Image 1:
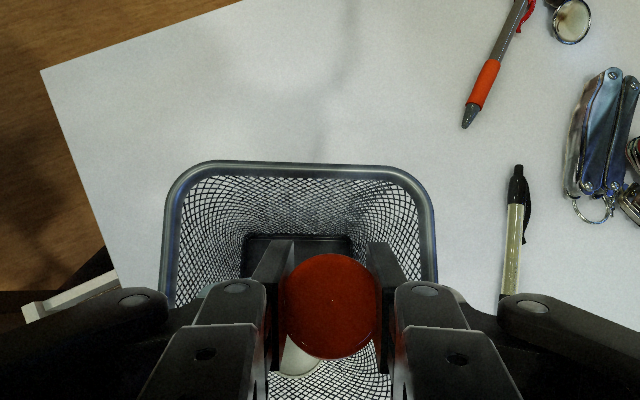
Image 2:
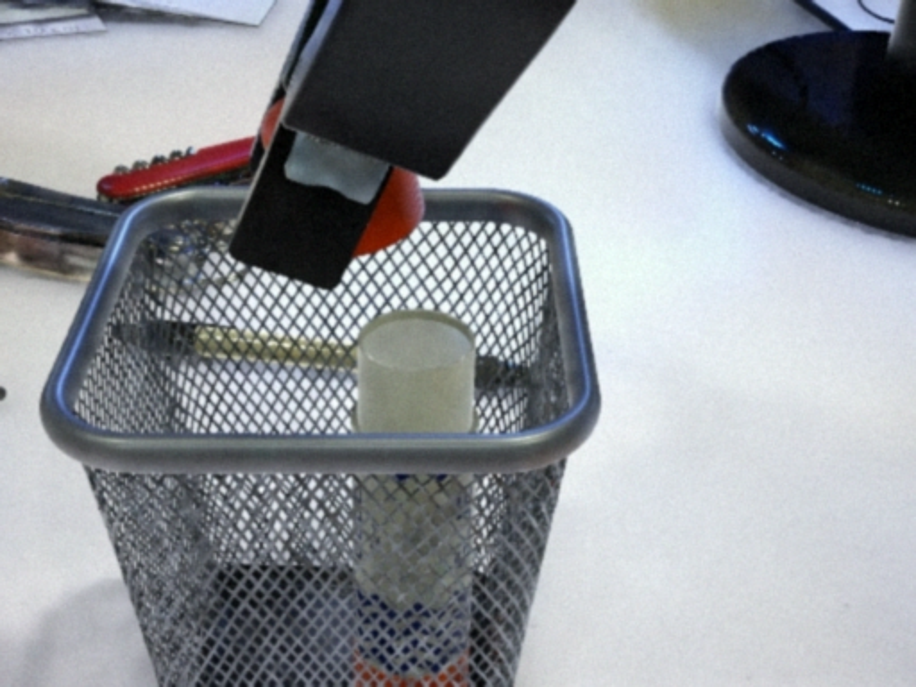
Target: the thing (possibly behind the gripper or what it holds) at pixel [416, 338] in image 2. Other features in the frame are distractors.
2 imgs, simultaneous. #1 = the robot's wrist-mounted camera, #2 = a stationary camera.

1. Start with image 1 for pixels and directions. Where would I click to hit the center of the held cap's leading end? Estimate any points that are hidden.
(330, 314)
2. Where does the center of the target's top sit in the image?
(295, 343)
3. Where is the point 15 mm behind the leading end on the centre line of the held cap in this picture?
(330, 307)
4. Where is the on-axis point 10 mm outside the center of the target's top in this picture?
(295, 348)
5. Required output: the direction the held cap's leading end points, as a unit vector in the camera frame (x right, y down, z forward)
[0.02, 0.39, 0.92]
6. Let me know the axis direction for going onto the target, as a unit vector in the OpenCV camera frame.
[-0.08, 0.20, 0.98]
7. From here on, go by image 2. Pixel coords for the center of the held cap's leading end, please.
(357, 219)
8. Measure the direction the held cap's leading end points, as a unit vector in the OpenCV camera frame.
[0.17, 0.77, 0.61]
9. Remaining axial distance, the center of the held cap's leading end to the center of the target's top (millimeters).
21 mm
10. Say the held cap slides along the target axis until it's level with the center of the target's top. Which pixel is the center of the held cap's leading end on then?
(358, 310)
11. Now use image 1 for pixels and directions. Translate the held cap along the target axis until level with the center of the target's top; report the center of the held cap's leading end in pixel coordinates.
(324, 309)
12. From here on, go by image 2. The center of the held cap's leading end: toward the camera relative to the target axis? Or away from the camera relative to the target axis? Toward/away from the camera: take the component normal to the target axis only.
Away
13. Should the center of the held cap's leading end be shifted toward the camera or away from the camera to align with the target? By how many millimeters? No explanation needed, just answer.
11 mm toward
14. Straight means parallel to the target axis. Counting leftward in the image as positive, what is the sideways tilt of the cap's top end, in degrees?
12°
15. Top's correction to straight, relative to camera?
5° away from the camera.
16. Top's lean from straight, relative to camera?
5° toward the camera.
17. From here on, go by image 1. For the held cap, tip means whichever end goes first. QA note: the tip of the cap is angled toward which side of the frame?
Right
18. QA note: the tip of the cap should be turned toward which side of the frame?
Left
